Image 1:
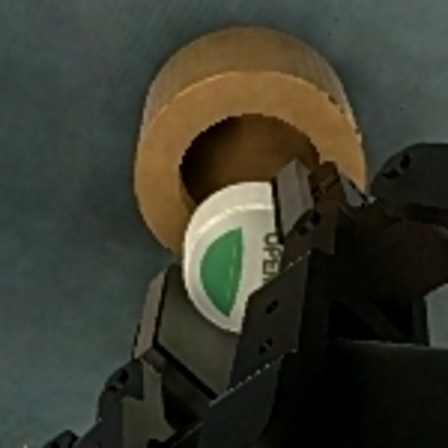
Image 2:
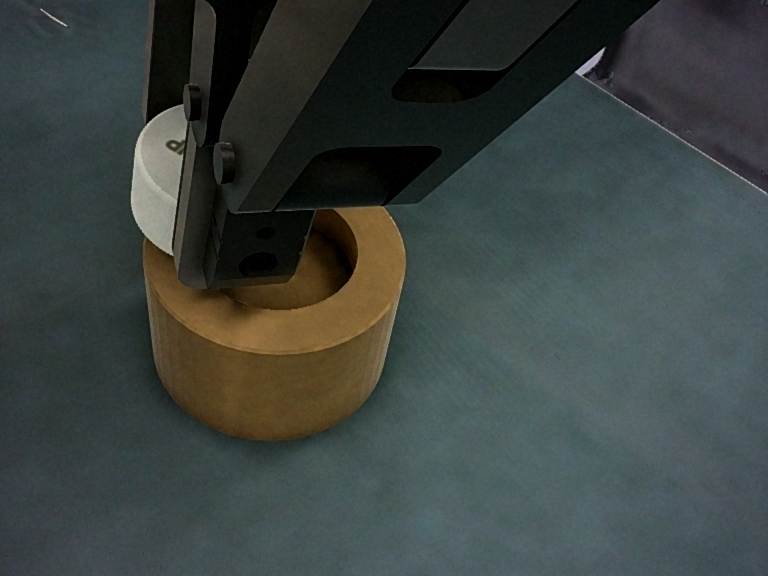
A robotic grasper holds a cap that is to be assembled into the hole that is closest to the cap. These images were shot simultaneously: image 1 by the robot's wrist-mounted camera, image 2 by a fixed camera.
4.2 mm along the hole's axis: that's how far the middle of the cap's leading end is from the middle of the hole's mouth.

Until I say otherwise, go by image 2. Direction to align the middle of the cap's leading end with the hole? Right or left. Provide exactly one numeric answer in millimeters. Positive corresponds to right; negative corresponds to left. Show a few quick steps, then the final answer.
Leading end at (212, 205), hole at (277, 246)
Gap along the axis ≈ 4.2 mm
Pushed straight in, it lands at (213, 220)
Its miss has a component of 64.9 px left
Scale that way ≈ 5.09 px/mm
Offset = 64.9 / 5.09 = 12.8 mm
=> 12.8
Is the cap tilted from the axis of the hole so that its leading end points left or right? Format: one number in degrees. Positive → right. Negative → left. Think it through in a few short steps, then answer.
Leading end at (212, 205)
10 mm back along its center line: (218, 169)
If it were straight, that would be at (212, 167)
The difference has a component of 6.7 px right
At about 5.42 px/mm, that's 6.7 / 5.42 = 1.2 mm
Its rear end leans asin(1.2 / 10) = 7° that way, so its leading end points left
=> -7
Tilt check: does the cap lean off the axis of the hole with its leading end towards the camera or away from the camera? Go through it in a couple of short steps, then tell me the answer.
If it were straight, the cap would be seen about 45° from end-on
It's seen about 42° from end-on
Its rear end leans 45 - 42 = 3° towards the camera, so its leading end points away from the camera
=> Away
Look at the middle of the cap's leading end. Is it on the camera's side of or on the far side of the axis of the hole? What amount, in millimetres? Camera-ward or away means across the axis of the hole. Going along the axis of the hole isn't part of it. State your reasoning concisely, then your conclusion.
Image 2: leading end at (212, 205), hole at (277, 246)
Image 1: leading end at (253, 247), hole at (251, 181)
Let g be the gap along the axis, d the offset away from image 2's camera, and s the offset to the right in image 2
s ≈ -12.7 mm
In image 2 it looks 7.2 mm out along the axis: 0.68 g + 0.73 d + 0.04 s = 7.2
In image 1 it looks -0.8 mm across the axis (right is positive): -0.91 d - 0.41 s = -0.8
Solving: g = 4.2 mm, d = 6.6 mm
=> Far side, 6.6 mm
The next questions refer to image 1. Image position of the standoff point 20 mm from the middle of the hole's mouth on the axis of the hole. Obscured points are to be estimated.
(255, 226)
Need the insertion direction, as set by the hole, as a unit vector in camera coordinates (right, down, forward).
[-0.09, -0.51, 0.86]
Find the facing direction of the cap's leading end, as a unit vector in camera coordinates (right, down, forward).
[-0.07, -0.39, 0.92]
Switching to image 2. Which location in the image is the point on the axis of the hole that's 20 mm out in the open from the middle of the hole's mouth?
(282, 171)
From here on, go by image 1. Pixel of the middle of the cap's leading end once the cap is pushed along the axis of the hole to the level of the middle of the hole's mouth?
(253, 237)
